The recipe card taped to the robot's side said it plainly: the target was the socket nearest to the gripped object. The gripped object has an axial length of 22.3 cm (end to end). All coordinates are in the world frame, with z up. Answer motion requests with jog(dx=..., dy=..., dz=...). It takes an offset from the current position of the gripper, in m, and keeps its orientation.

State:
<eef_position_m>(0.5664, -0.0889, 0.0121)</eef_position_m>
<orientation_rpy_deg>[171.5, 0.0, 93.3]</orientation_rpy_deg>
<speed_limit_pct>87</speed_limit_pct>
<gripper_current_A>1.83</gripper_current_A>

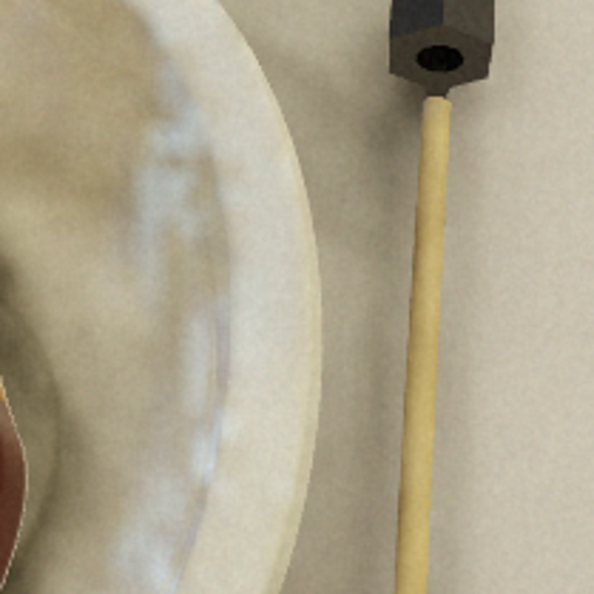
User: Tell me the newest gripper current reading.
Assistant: 1.83 A
